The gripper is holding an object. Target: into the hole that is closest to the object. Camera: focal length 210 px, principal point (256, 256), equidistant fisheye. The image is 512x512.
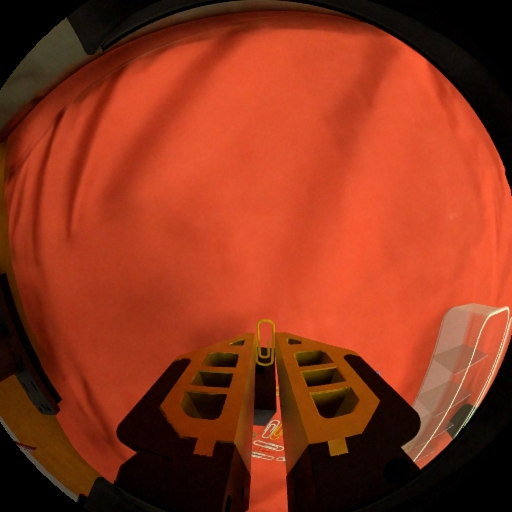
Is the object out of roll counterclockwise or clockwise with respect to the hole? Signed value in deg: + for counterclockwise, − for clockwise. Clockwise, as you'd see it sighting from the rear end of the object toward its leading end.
-4

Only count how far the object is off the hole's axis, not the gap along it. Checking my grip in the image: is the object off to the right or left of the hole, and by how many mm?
Right, 6 mm

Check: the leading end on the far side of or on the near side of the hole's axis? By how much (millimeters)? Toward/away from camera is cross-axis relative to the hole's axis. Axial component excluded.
2 mm to the far side

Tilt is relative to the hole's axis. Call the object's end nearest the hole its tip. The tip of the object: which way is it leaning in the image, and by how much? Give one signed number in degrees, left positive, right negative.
-12°

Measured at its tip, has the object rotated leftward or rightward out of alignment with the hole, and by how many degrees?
Rightward, 12°

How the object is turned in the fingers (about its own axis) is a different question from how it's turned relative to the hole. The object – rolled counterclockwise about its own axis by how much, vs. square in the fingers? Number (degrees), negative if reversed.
-6
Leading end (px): (264, 365)
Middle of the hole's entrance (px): (251, 368)
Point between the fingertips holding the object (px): (264, 340)
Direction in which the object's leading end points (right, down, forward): [0.05, 0.88, 0.47]
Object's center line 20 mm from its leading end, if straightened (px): (273, 342)
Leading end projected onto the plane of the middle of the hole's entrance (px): (263, 368)
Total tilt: 12 degrees
